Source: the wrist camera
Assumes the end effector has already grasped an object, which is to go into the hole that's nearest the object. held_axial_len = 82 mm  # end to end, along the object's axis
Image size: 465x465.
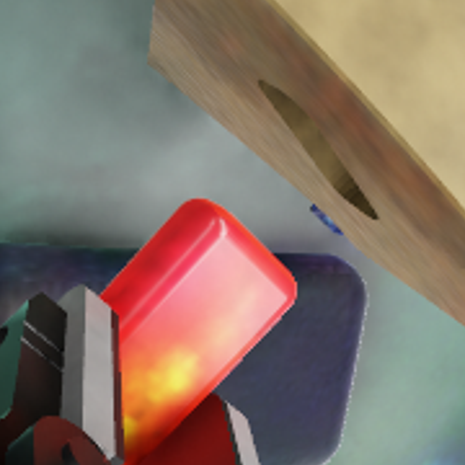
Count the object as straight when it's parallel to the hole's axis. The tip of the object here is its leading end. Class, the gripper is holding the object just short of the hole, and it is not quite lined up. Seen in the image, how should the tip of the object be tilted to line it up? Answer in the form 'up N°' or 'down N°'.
down 5.4°

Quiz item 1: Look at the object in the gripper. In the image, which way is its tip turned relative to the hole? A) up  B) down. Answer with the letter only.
A

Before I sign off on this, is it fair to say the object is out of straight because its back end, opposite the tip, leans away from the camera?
Yes

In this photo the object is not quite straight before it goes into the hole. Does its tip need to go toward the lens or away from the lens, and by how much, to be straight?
Away from the lens, 2.6°

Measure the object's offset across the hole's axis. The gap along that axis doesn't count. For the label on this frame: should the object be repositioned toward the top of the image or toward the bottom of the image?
Top

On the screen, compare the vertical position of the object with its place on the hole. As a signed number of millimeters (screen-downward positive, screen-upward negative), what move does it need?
-3 mm

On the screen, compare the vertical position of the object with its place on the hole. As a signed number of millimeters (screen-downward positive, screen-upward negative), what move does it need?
-3 mm
